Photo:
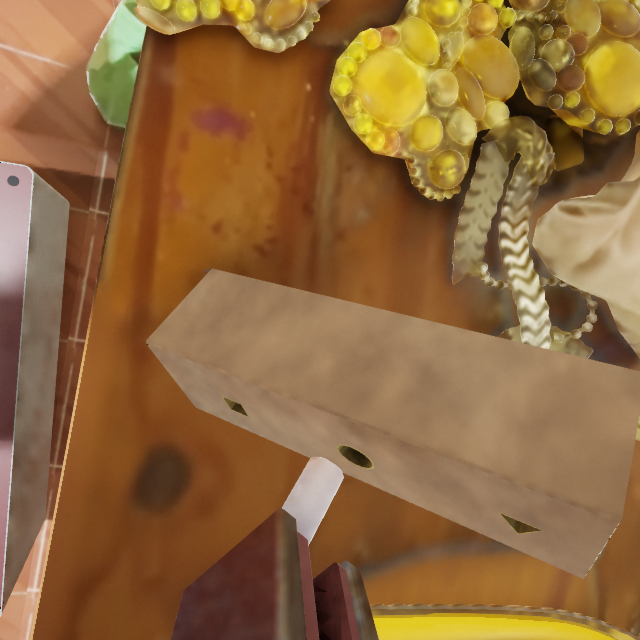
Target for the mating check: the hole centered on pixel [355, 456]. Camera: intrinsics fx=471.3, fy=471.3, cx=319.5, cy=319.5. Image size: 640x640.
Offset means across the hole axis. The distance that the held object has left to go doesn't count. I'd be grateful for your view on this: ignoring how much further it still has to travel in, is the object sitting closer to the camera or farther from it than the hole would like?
closer

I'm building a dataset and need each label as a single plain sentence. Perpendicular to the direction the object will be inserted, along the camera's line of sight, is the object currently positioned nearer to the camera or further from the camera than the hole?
It is positioned nearer to the camera.

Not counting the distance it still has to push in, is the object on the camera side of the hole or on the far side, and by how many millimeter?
On the camera side, 12.3 mm.

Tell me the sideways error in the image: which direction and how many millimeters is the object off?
Left, 3.9 mm

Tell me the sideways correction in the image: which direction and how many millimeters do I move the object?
Right, 3.9 mm

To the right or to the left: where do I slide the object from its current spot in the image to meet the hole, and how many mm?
To the right, 3.9 mm
